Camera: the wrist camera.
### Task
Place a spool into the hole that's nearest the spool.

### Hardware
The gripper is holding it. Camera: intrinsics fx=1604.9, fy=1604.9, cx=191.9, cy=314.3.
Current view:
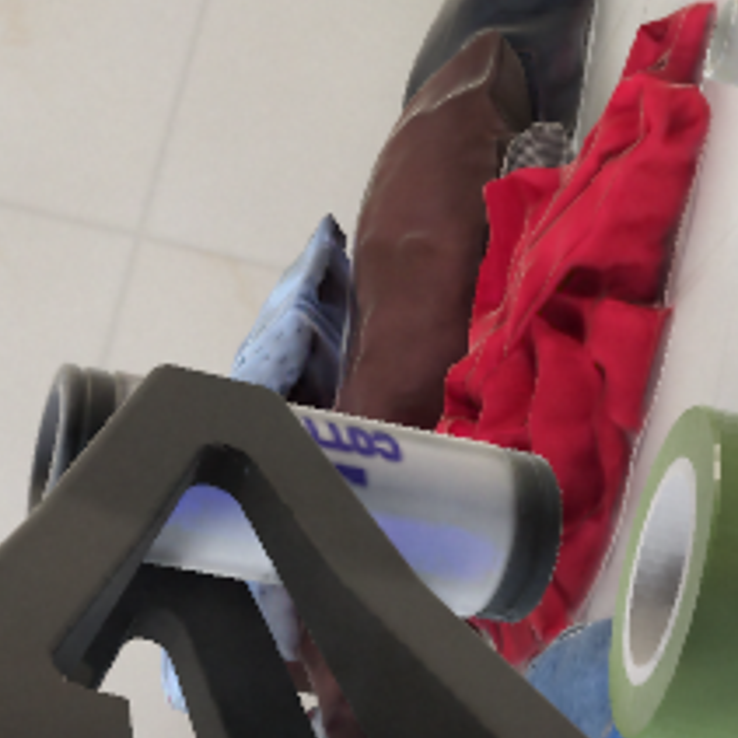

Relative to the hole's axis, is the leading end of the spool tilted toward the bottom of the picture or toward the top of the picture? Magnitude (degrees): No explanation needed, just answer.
3° up
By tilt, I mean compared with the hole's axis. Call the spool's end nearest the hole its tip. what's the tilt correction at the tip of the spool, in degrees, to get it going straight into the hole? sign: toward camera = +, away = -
+17°
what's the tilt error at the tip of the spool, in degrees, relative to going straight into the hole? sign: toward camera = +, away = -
-17°
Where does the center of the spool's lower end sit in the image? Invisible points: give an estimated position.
[523, 538]
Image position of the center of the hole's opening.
[658, 569]
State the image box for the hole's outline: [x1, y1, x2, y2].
[628, 473, 690, 667]
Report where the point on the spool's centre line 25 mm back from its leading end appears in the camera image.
[321, 500]
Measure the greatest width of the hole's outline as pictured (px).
198
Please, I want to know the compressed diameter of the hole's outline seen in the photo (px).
46
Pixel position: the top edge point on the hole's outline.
[679, 473]
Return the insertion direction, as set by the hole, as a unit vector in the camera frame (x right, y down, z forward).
[0.97, 0.23, -0.08]
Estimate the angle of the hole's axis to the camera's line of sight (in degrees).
77
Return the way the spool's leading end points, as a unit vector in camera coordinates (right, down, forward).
[0.96, 0.20, 0.21]
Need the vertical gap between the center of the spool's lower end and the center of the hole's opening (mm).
15.8
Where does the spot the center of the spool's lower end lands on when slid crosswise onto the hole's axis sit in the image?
[523, 536]
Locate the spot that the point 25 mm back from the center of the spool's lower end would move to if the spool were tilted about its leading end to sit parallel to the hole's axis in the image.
[313, 486]
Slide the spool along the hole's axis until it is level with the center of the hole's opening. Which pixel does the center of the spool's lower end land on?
[657, 571]
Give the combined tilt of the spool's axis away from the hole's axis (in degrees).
17
